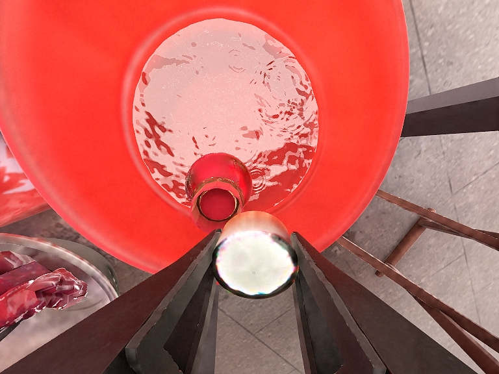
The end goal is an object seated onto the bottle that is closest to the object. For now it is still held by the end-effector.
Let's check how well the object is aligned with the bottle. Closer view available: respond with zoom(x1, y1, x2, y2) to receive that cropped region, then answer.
zoom(170, 140, 340, 310)
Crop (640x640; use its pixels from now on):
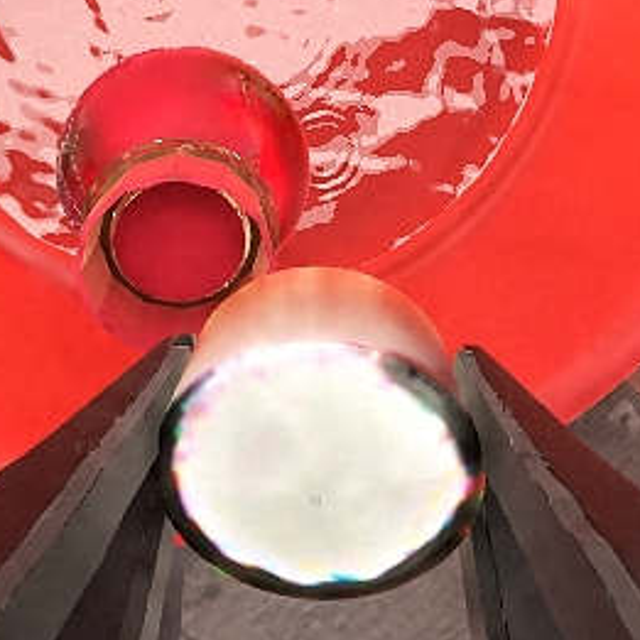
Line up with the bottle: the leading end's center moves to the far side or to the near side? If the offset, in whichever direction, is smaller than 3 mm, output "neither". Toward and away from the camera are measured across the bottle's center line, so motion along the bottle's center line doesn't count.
Near side
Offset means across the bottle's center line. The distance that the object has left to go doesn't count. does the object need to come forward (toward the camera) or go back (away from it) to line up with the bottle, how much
forward, 15.2 mm
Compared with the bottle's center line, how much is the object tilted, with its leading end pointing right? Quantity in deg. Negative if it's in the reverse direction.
12
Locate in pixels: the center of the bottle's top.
[177, 269]
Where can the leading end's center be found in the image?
[319, 379]
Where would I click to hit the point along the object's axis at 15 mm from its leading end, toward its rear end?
[317, 444]
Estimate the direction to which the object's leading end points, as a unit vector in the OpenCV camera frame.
[0.06, -0.30, 0.95]
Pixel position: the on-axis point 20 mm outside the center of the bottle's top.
[170, 318]
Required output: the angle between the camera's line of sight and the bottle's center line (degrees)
24
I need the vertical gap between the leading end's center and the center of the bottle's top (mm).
21.4
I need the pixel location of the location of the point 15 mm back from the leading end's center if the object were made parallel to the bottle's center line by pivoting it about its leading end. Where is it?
[337, 439]
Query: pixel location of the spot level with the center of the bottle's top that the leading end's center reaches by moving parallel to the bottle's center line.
[300, 319]
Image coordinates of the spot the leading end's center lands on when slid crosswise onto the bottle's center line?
[169, 322]
